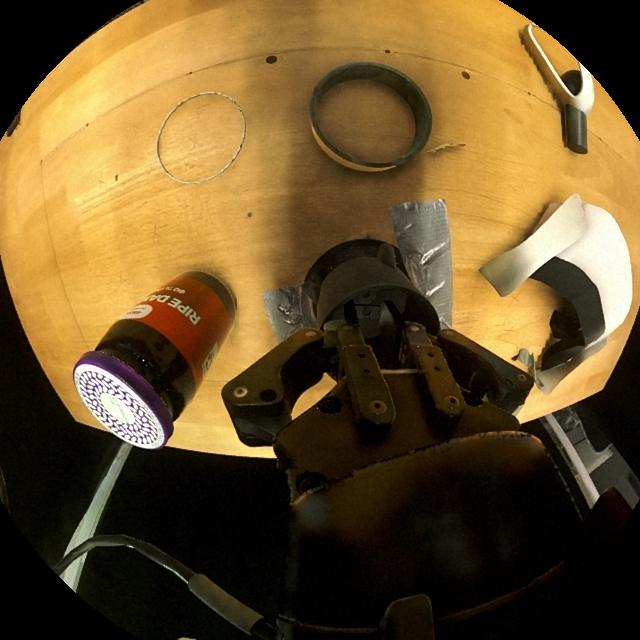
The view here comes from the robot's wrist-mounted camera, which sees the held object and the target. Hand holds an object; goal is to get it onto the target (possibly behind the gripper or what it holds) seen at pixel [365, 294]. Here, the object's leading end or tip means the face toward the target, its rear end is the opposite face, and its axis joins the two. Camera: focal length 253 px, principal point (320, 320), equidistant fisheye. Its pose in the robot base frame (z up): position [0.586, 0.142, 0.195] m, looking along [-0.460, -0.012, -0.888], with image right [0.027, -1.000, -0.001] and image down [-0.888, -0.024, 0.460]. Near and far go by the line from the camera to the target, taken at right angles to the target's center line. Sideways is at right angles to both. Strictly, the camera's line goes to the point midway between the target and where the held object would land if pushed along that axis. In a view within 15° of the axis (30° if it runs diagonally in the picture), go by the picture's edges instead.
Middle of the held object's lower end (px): (365, 310)
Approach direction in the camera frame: [0.00, -0.46, 0.89]
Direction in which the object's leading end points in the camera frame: [0.01, -0.48, 0.88]
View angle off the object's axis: 28.2°
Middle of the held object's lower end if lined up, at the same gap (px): (373, 312)
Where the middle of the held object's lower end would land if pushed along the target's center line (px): (359, 292)
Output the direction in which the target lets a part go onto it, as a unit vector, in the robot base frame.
[0.00, 0.00, -1.00]
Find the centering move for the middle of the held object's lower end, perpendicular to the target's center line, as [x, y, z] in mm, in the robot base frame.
[-0.8, -5.5, 0.0]
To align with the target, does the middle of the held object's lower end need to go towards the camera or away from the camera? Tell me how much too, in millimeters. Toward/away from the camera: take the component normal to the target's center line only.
Away, 3 mm
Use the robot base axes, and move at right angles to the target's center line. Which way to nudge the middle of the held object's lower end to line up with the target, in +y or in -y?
-y
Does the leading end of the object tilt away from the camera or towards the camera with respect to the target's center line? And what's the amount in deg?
Towards, 0.9°
